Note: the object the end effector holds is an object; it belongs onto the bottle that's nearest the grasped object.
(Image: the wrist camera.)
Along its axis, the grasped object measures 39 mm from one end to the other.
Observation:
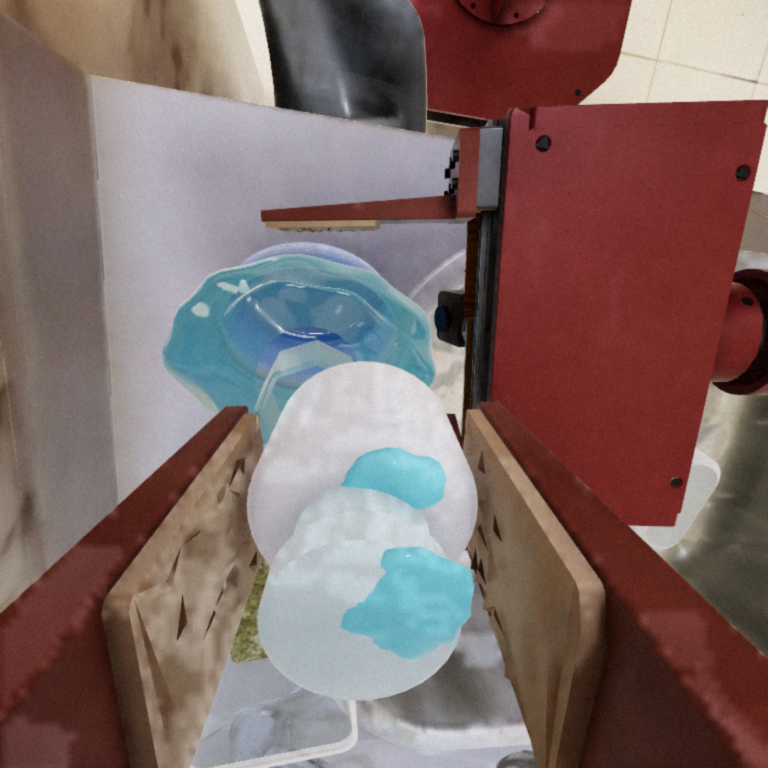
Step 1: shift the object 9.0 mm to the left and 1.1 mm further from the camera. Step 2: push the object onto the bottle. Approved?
No. Swing the object's back end 7° to the right, pivoting on its leading end. Then make that move, and guide it straight on.
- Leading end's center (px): (364, 446)
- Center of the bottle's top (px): (313, 415)
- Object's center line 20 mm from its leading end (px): (363, 512)
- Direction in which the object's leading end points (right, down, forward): [-0.04, -0.31, 0.95]
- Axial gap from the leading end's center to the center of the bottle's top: 21.0 mm
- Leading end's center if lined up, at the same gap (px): (314, 459)
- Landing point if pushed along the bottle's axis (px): (353, 405)
